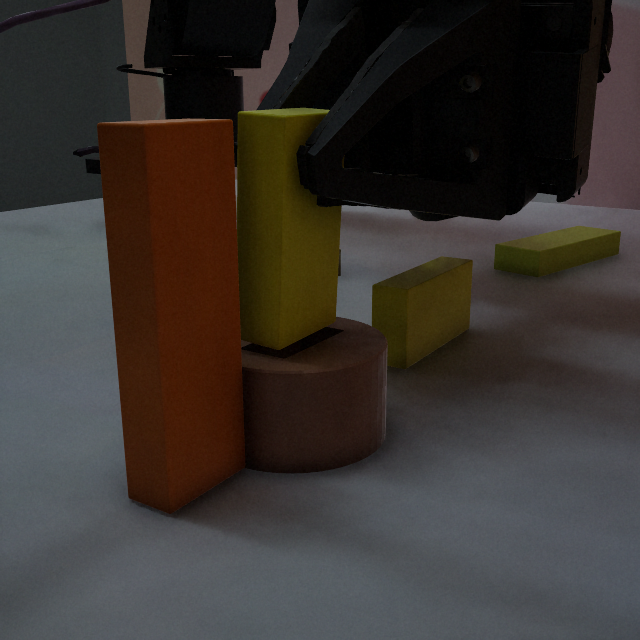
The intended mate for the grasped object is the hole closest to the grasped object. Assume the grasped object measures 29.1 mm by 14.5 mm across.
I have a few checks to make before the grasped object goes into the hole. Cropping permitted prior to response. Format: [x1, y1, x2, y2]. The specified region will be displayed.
[90, 80, 450, 440]
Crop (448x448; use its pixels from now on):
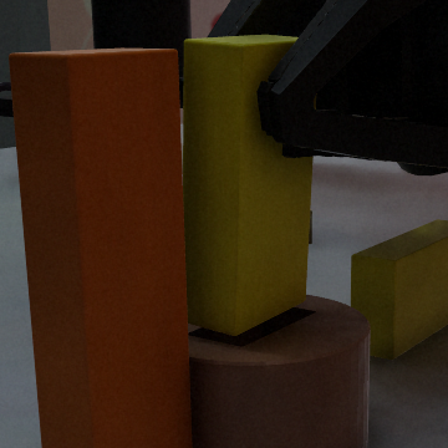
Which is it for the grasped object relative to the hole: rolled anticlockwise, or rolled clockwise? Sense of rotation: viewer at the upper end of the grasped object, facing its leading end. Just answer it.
anticlockwise
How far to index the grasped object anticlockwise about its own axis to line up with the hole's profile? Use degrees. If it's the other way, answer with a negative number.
-1.8
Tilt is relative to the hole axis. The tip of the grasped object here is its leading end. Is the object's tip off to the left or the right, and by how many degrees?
The left, 2.6°
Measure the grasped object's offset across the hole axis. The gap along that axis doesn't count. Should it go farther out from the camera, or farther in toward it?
Farther out from the camera, 1.9 mm.
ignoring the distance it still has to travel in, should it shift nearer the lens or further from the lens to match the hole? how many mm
further from the lens, 1.9 mm
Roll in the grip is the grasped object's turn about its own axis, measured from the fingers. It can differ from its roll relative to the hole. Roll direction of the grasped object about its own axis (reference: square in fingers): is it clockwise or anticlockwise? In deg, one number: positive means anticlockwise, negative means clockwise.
1.4
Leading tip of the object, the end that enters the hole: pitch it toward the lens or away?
Toward the lens
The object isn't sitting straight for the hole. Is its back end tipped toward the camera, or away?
Toward
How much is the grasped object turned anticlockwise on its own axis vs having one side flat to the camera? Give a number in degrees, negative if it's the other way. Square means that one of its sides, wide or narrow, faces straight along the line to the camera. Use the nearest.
-33.5
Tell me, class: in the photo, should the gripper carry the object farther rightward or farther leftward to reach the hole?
It should carry it farther rightward.
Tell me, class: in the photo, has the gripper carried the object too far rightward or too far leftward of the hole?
It has carried it too far leftward.
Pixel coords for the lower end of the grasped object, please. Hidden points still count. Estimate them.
(245, 311)
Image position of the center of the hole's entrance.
(253, 322)
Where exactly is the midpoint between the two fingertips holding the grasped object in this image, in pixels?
(234, 110)
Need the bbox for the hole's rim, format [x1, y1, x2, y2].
[185, 301, 317, 347]
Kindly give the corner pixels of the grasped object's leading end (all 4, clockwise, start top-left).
(180, 322), (254, 289), (306, 301), (235, 337)
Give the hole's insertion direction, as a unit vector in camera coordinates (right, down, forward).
[0.00, 0.96, 0.28]
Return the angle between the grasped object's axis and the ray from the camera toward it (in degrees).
70.2
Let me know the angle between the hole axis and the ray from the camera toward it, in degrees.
72.2
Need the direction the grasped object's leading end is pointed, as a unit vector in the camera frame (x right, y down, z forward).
[-0.04, 0.94, 0.32]
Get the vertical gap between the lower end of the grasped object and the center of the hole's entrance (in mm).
3.2
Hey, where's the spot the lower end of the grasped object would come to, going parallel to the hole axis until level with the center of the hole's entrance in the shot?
(246, 325)
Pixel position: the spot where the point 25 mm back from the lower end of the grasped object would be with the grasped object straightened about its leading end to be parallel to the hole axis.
(244, 201)
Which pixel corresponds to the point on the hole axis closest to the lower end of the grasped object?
(253, 309)
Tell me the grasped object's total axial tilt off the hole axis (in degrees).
3.7
